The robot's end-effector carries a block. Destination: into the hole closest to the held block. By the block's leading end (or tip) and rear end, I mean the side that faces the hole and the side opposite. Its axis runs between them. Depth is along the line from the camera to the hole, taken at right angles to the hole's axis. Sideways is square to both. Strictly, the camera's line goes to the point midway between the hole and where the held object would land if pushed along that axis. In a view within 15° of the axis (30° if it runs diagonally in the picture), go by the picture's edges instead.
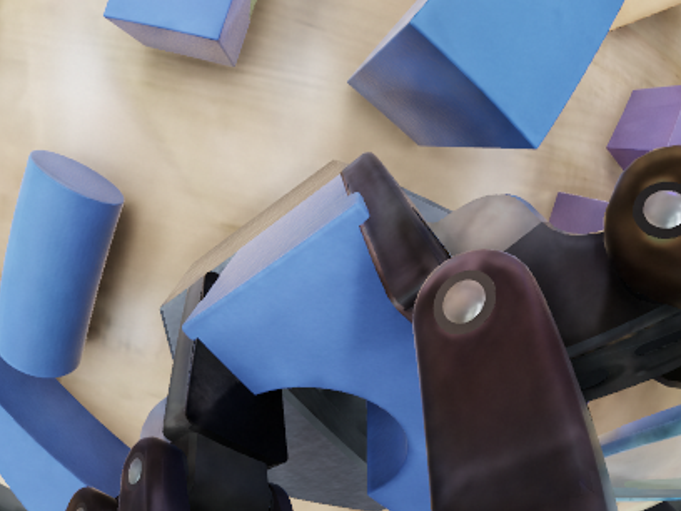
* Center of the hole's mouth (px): (372, 387)
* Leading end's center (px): (382, 317)
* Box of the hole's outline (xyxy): [237, 253, 477, 477]
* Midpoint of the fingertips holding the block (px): (301, 249)
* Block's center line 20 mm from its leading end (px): (387, 363)
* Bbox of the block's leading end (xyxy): [236, 160, 503, 425]
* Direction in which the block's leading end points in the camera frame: [0.08, -0.23, 0.97]
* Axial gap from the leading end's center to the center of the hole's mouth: 5.4 mm
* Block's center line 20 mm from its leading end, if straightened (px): (404, 354)
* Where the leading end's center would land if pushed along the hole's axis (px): (378, 309)

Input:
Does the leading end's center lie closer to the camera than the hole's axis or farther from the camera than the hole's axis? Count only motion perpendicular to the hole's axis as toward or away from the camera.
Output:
Closer

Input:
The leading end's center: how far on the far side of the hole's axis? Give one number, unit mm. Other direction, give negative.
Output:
-23.6

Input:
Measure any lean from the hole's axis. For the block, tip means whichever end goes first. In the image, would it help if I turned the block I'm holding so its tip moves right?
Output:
No

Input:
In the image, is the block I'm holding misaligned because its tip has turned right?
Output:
Yes

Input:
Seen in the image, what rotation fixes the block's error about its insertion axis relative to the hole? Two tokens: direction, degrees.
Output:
clockwise 1.7

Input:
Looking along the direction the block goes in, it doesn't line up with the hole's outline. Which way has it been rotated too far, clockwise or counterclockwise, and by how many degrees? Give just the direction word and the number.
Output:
counterclockwise 1.7

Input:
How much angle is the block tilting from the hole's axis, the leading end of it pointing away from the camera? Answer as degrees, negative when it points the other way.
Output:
-1.9

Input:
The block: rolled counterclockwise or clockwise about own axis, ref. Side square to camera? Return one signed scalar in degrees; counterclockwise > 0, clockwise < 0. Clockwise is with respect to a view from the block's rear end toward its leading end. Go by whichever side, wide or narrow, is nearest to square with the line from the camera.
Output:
28.4
